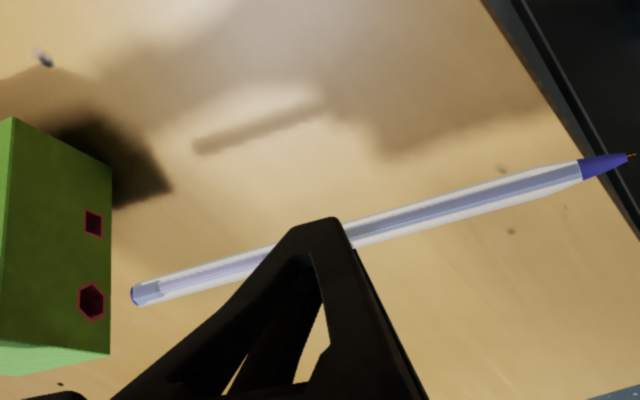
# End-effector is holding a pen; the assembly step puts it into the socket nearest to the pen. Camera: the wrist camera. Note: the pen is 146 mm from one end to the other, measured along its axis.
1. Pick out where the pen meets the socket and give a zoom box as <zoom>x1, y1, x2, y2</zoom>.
<zoom>60, 180, 280, 400</zoom>
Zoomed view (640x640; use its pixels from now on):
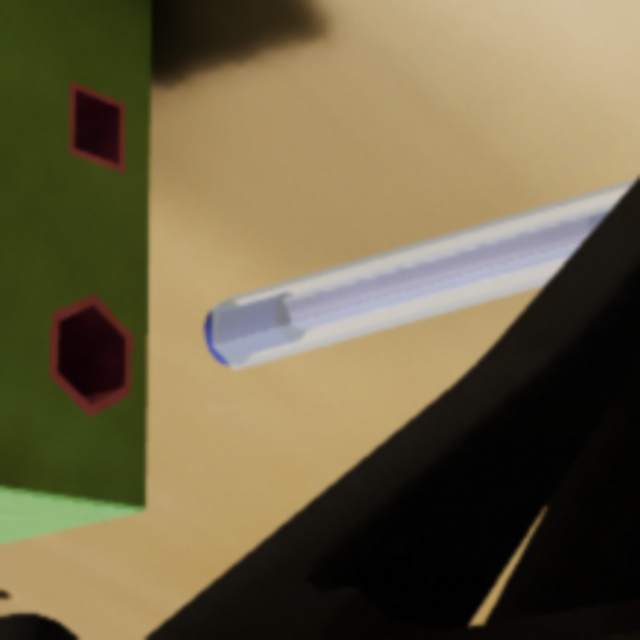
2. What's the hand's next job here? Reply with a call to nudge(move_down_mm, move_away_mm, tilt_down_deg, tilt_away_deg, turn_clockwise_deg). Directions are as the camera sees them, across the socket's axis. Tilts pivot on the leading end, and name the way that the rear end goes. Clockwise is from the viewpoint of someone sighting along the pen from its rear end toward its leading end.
nudge(-2.1, 1.7, 1, 0, 0)
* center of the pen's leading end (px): (222, 339)
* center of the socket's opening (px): (92, 354)
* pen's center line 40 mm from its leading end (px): (544, 248)
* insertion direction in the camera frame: [-0.91, 0.26, 0.33]
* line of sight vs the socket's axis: 49.1°
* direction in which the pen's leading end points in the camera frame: [-0.90, 0.28, 0.33]
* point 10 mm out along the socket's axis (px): (164, 335)
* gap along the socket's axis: 18.7 mm
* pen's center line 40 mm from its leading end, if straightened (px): (546, 255)
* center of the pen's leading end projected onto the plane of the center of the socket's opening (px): (86, 375)
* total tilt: 1.0°
